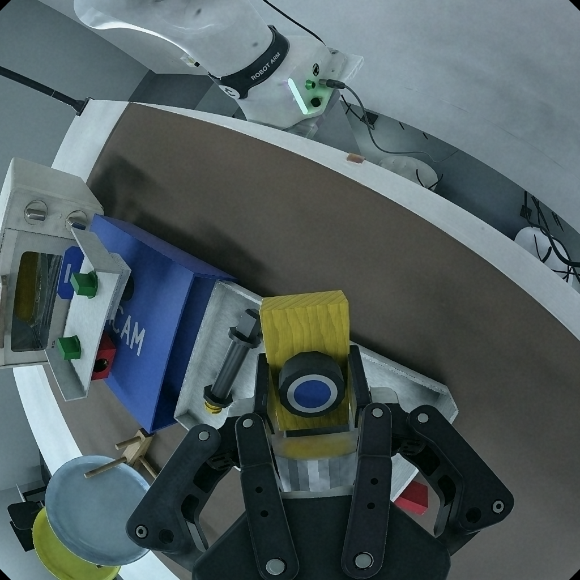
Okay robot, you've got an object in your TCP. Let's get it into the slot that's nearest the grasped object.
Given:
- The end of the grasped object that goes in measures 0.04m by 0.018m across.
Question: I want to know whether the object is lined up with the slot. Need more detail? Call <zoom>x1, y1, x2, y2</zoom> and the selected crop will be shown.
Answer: <zoom>180, 260, 420, 500</zoom>
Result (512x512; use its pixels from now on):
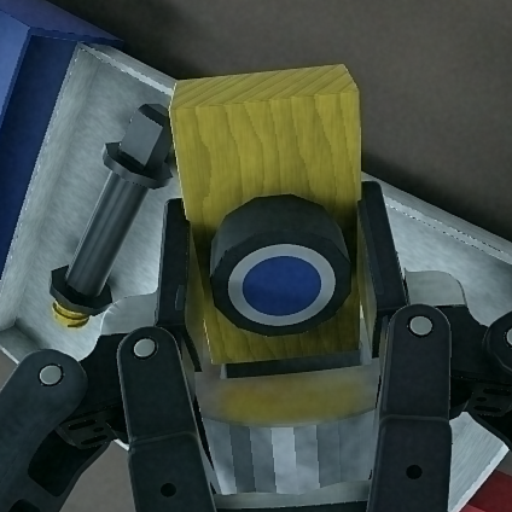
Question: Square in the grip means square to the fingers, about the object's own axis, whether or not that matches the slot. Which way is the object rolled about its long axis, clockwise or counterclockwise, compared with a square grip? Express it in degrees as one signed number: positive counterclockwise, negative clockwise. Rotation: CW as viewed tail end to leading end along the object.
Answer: 2
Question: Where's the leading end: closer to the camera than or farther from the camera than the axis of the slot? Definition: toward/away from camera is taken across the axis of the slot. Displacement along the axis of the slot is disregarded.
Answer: farther
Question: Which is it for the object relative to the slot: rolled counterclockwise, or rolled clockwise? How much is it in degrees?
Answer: 0°
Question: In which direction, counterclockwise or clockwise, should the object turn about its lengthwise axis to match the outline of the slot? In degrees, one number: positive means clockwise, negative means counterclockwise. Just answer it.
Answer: 0
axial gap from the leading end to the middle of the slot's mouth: 6.6 mm
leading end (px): x=283, y=337
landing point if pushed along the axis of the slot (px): x=285, y=358
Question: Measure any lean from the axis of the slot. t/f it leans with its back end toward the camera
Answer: true
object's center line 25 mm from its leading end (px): x=278, y=269
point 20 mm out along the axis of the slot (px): x=289, y=294
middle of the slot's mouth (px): x=294, y=359
